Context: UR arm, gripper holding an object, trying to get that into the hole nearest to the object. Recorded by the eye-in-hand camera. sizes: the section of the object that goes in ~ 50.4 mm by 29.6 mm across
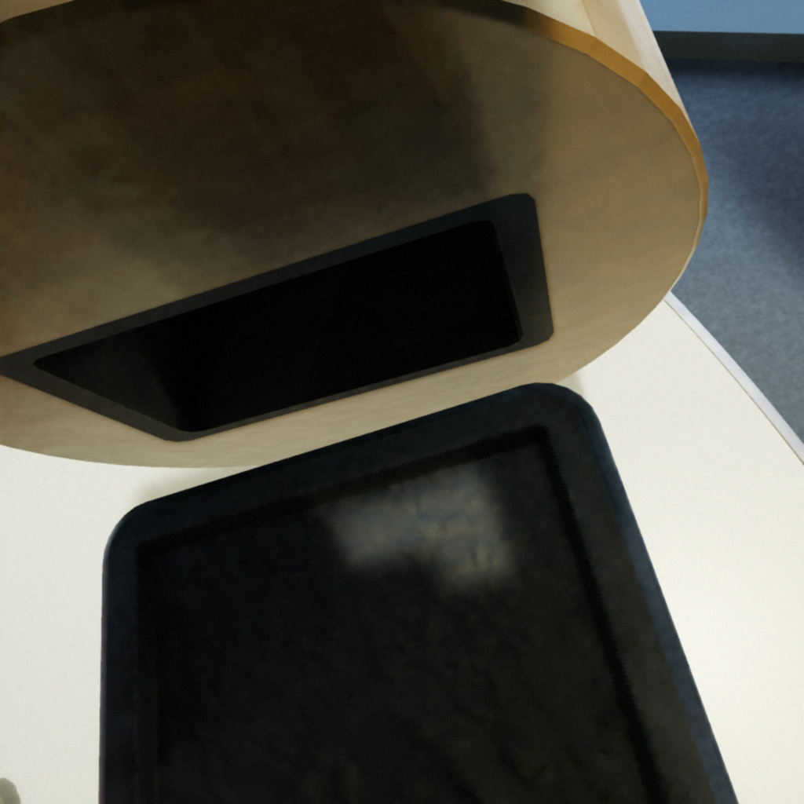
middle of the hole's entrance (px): (304, 351)
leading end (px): (372, 480)
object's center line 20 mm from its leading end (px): (406, 662)
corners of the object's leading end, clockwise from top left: (113, 504), (558, 362), (578, 460), (252, 554)
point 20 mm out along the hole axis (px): (326, 509)
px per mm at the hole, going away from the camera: 3.6
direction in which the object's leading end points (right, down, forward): [-0.19, -0.87, 0.45]
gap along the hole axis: 17.6 mm
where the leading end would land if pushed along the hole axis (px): (349, 344)
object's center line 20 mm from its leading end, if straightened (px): (402, 664)

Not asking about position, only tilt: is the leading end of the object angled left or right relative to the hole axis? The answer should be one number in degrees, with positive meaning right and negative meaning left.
-0.9

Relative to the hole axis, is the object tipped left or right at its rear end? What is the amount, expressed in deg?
0.9° right

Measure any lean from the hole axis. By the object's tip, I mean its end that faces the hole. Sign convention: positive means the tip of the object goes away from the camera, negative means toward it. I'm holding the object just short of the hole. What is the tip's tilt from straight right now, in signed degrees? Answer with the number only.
6.3

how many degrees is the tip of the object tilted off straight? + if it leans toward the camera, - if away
-6.3°

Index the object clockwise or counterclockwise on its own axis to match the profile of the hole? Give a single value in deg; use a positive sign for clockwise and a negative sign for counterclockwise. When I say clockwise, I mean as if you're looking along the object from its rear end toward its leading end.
+0.5
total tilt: 6.4°
